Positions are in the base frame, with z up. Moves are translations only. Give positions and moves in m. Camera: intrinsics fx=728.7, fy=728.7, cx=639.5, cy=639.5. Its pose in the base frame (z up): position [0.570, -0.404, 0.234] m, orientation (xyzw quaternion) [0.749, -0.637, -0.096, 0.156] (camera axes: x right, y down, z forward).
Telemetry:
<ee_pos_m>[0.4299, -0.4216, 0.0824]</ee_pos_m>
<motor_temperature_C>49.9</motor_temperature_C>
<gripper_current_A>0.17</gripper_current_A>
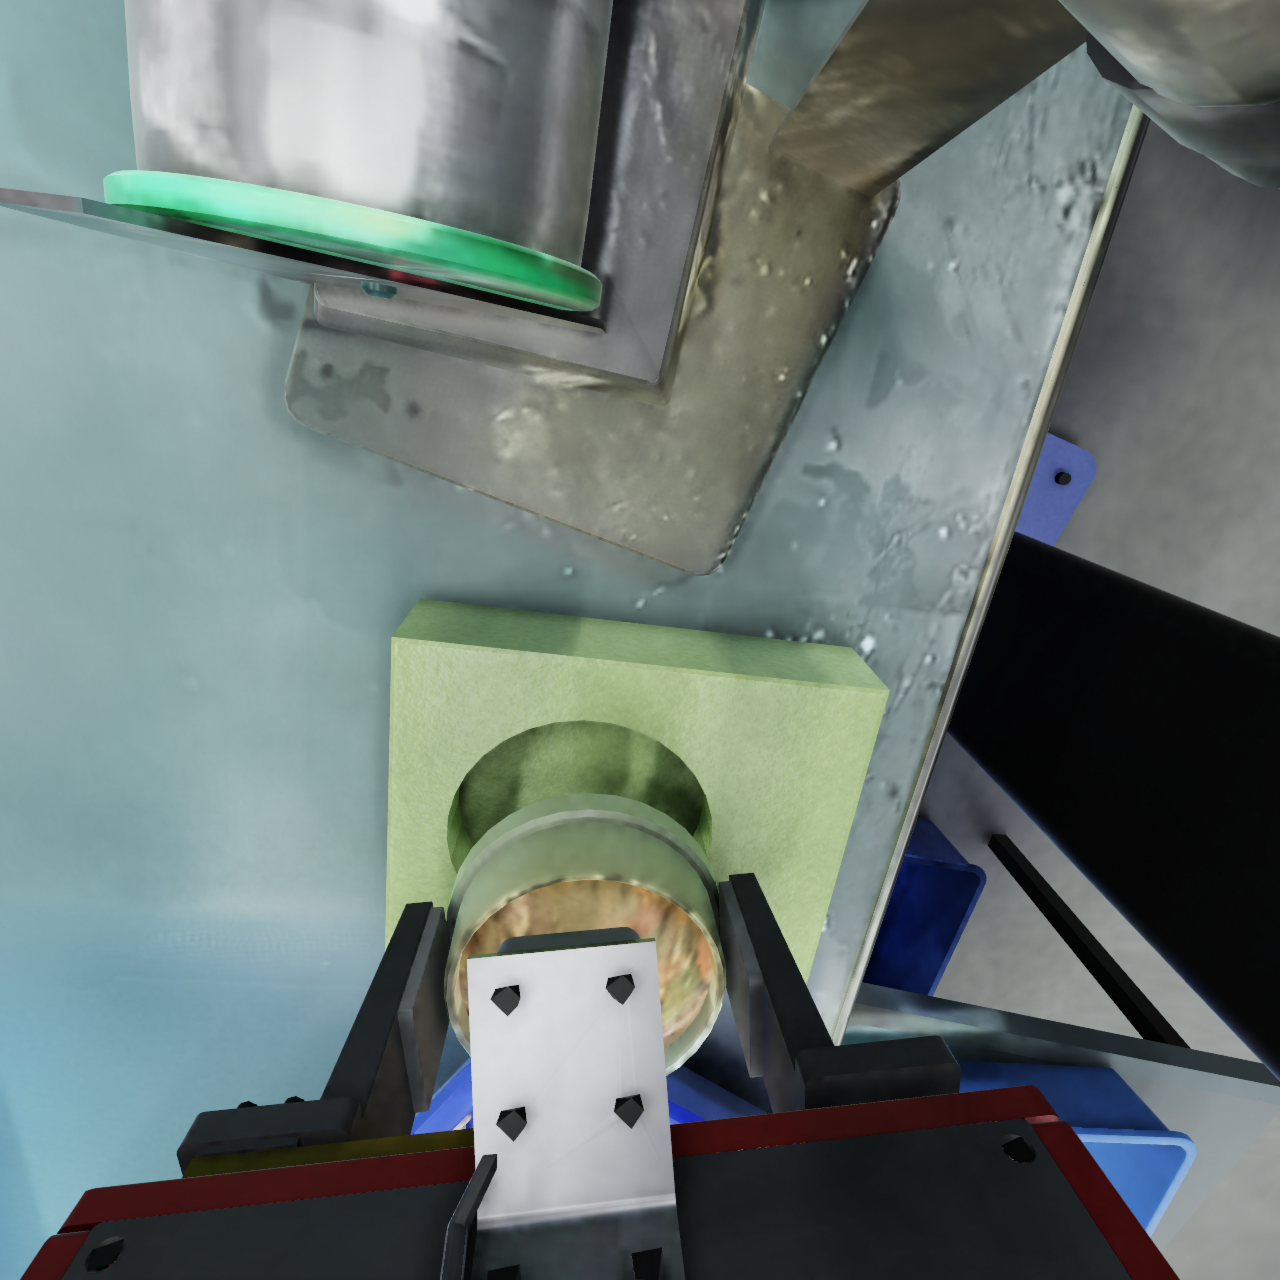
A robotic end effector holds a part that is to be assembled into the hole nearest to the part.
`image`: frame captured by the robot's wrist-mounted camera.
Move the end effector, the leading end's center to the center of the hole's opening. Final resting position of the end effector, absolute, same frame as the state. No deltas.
[0.4461, -0.4176, 0.0728]
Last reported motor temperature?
49.9 C
